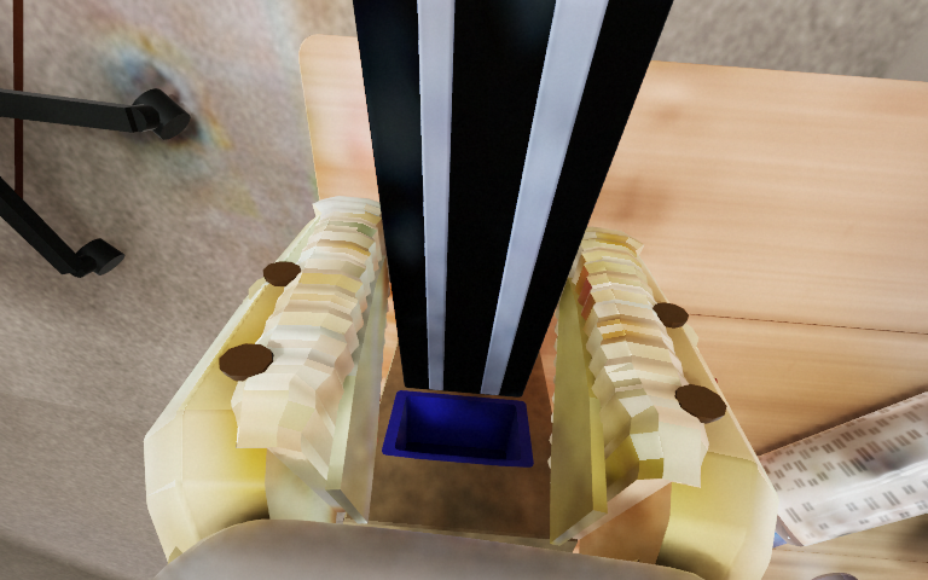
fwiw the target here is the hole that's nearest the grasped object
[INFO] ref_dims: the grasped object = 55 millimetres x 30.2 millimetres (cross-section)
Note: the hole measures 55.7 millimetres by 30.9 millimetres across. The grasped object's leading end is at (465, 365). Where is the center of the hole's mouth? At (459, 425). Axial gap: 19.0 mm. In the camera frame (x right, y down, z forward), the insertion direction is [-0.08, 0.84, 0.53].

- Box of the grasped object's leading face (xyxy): [403, 336, 522, 399]
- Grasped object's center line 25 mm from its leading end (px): (468, 336)
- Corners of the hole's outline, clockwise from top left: (406, 395), (516, 404), (521, 461), (393, 450)
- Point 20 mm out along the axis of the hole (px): (463, 396)
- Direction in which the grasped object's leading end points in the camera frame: [-0.06, 0.67, 0.74]
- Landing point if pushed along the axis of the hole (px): (462, 392)
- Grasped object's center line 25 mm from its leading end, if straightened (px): (469, 325)
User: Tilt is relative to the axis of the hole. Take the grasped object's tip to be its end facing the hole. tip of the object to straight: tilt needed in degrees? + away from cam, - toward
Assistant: -15.4°
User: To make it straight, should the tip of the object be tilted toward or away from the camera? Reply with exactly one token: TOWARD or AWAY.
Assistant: TOWARD
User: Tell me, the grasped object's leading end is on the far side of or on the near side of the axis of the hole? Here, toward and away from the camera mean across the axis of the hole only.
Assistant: Far side
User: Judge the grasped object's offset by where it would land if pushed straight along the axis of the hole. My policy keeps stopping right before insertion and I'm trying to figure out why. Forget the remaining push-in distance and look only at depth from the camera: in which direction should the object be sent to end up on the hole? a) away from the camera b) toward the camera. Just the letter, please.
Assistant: b
